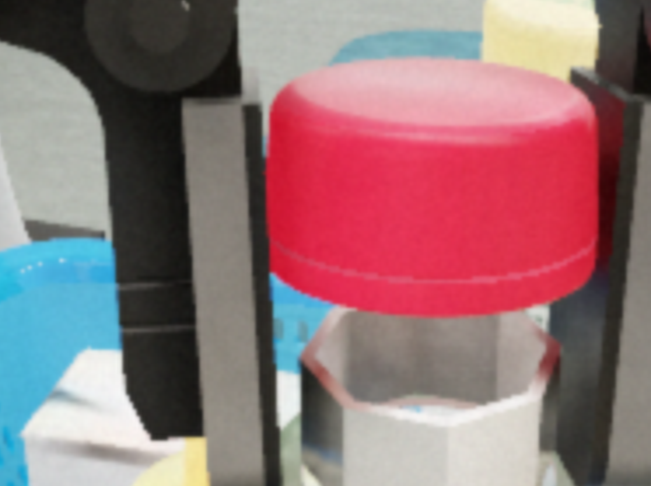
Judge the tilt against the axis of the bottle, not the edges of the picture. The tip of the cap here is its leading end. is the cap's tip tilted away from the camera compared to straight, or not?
no
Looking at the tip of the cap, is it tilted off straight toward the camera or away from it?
Toward
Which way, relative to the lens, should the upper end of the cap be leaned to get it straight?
Toward the lens
